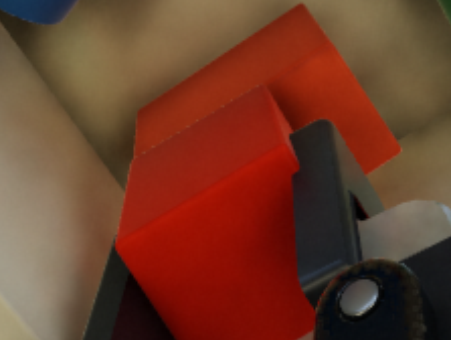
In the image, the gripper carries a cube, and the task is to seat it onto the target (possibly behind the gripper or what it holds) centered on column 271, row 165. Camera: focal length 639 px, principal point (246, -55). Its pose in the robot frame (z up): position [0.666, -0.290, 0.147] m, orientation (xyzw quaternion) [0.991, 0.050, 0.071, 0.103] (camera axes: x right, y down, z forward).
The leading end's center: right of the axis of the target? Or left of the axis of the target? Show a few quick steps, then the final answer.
Leading end at (233, 180), target at (271, 165)
Gap along the axis ≈ 1.8 mm
Pushed straight on, it lands at (232, 175)
Its miss has a component of 40.1 px left
Scale that way ≈ 5.03 px/mm
Offset = 40.1 / 5.03 = 8.0 mm
=> Left
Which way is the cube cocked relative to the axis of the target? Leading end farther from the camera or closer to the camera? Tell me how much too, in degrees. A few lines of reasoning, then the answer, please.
Leading end at (233, 180)
20 mm back along its center line: (242, 238)
If it were straight, that would be at (247, 248)
The difference has a component of 10.8 px closer to the camera
At about 5.23 px/mm, that's 10.8 / 5.23 = 2.1 mm
Its tail end leans asin(2.1 / 20) = 6° that way, so its leading end points farther from the camera
=> 6° farther
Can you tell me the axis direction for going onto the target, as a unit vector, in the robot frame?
[0.00, 0.00, -1.00]
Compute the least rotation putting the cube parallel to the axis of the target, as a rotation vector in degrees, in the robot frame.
[5, 3, 0]
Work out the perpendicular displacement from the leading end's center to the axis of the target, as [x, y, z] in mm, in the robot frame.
[7.6, 2.4, 0.0]
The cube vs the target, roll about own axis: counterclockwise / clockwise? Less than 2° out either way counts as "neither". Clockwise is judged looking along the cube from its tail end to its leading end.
Clockwise
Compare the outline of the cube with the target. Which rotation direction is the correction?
Counterclockwise
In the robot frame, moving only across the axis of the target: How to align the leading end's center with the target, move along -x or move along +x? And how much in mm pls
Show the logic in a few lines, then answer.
Move right ≈ 8.0 mm, along [0.94, 0.33, 0.00]
Move farther from the camera ≈ 0.3 mm, along [0.33, -0.94, 0.00]
x: 8.0 × 0.94 + 0.3 × 0.33 = 7.6 mm
=> 7.6 mm +x
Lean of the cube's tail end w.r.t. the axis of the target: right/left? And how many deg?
1° left
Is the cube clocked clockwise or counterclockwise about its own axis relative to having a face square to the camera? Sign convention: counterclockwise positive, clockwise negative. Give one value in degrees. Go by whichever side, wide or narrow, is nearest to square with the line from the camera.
22
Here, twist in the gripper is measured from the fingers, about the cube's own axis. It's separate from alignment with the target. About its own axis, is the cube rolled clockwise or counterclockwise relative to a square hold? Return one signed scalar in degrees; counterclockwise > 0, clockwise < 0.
-1
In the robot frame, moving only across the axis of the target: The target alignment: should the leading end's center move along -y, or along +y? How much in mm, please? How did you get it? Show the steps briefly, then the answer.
Move right ≈ 8.0 mm, along [0.94, 0.33, 0.00]
Move farther from the camera ≈ 0.3 mm, along [0.33, -0.94, 0.00]
y: 8.0 × 0.33 + 0.3 × -0.94 = 2.4 mm
=> 2.4 mm +y
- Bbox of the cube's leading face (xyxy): [129, 80, 334, 277]
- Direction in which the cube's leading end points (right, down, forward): [-0.09, -0.12, 0.99]
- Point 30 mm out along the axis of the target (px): (304, 271)
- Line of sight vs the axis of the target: 33°
